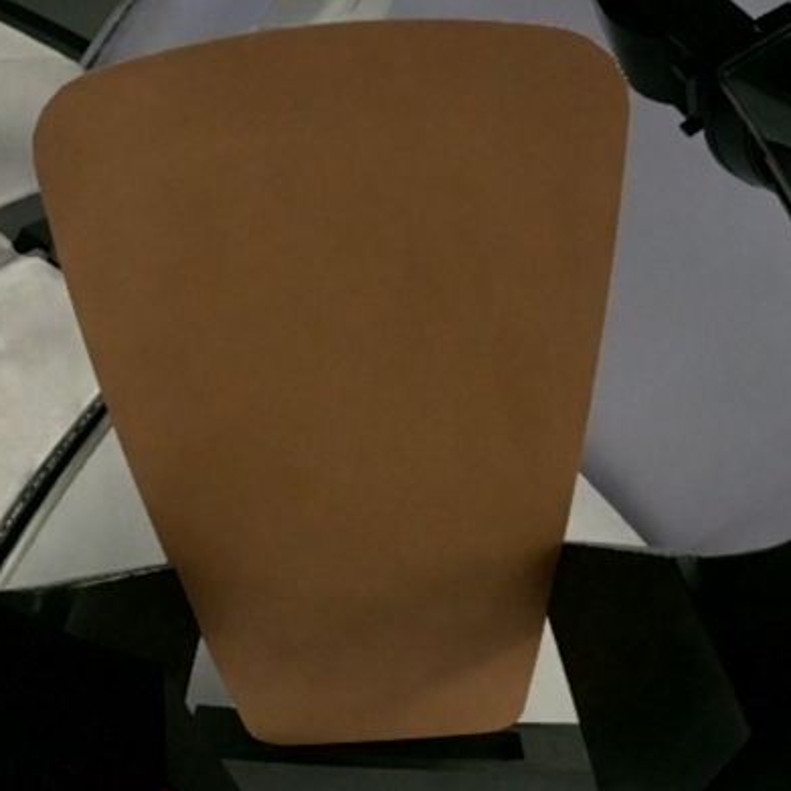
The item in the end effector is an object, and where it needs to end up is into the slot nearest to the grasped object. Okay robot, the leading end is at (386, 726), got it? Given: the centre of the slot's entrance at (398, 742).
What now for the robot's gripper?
Tilt the object's back end 8 degrees right and 10 degrees to the far side, pivoting on its leading end. Shift the object 4.4 mm right and 1.6 mm to the far side. Then guide it straight in.
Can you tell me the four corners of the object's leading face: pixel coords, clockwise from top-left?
(274, 719), (497, 704), (502, 731), (272, 746)
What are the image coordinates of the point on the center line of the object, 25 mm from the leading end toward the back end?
(380, 678)
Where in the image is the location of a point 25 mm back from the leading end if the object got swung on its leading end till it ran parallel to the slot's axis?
(397, 667)
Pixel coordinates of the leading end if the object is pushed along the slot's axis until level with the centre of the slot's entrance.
(382, 743)
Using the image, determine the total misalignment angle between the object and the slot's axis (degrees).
13
